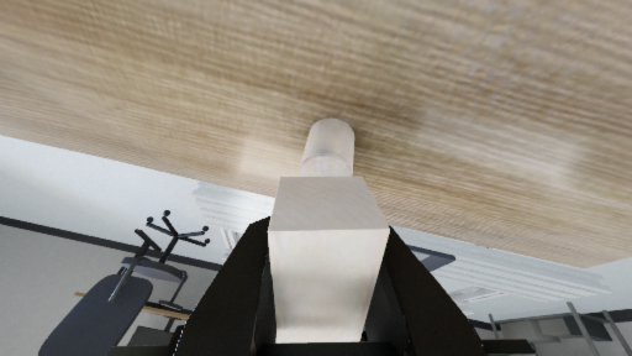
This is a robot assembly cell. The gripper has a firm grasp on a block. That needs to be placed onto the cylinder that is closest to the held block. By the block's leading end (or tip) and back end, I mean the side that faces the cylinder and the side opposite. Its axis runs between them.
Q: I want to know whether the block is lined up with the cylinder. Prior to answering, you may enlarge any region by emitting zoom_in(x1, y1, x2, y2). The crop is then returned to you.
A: zoom_in(210, 116, 450, 356)
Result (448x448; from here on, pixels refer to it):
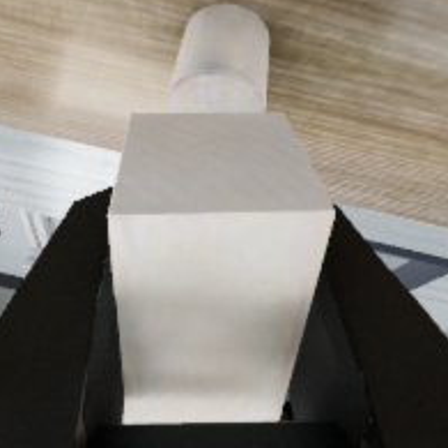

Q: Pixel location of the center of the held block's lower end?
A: (200, 229)

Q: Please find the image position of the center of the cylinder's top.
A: (215, 106)

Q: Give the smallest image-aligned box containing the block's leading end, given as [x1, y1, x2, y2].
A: [129, 108, 284, 316]

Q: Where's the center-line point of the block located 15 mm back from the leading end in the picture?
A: (204, 285)

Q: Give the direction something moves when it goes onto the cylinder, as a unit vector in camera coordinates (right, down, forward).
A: [0.15, -0.76, 0.63]

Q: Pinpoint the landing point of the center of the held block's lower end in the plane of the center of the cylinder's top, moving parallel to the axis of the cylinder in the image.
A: (220, 104)

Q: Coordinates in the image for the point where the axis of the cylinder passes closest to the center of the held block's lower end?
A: (194, 230)

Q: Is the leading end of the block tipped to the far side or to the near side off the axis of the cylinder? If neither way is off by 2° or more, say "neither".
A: Far side

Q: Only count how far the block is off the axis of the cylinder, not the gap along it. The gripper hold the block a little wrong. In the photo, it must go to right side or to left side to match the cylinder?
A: Left side

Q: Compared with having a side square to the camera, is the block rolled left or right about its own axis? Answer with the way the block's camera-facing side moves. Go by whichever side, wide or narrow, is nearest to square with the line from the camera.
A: Right
